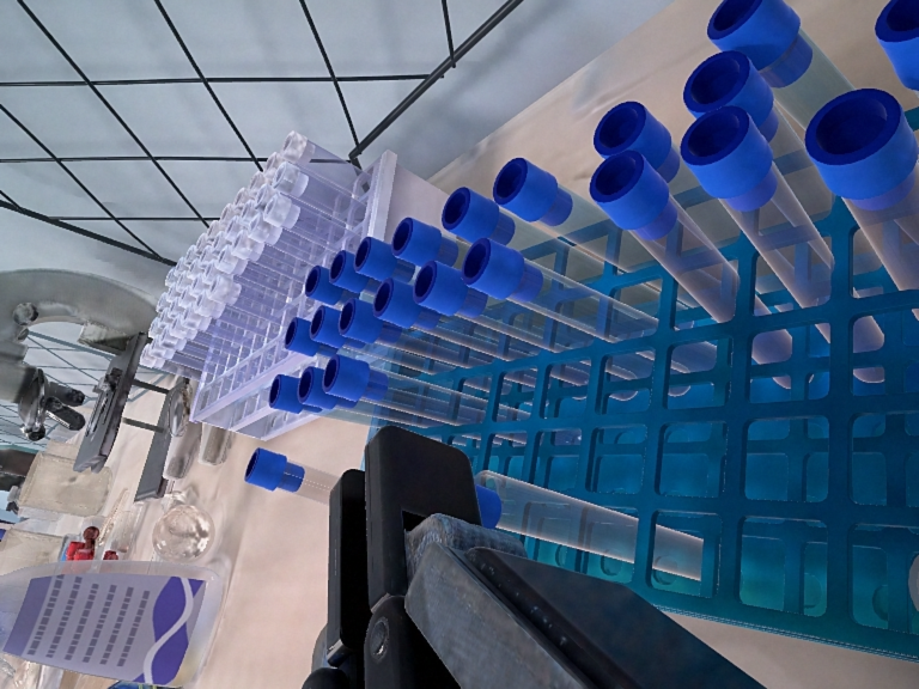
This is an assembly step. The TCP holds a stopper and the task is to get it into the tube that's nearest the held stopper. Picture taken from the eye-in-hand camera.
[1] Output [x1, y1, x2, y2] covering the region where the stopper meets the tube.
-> [430, 450, 580, 600]
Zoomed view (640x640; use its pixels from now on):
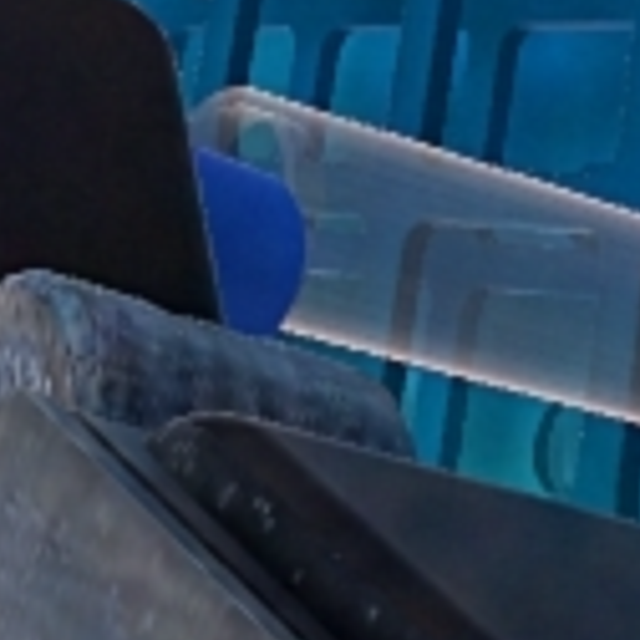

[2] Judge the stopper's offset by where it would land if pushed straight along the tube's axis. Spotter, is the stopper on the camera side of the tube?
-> Yes

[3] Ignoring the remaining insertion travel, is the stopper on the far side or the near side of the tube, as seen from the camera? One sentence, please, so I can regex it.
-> It is on the near side.

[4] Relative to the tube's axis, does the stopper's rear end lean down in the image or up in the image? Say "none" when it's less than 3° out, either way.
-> Up

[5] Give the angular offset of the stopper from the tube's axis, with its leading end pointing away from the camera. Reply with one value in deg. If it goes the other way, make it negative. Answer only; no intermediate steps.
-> -10

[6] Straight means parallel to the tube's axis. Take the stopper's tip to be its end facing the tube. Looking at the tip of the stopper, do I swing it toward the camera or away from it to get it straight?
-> Away

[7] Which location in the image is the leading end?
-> (256, 275)

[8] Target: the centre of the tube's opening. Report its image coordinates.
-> (221, 196)

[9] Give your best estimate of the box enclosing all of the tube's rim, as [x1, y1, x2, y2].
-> [161, 106, 284, 289]

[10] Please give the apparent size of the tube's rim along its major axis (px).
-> 190

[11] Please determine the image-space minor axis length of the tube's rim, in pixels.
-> 117

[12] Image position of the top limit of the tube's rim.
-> (245, 104)

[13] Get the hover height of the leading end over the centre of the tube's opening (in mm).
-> 1.7

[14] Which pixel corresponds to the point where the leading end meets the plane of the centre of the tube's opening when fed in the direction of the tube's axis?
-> (281, 282)

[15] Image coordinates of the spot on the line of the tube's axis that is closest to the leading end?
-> (197, 189)
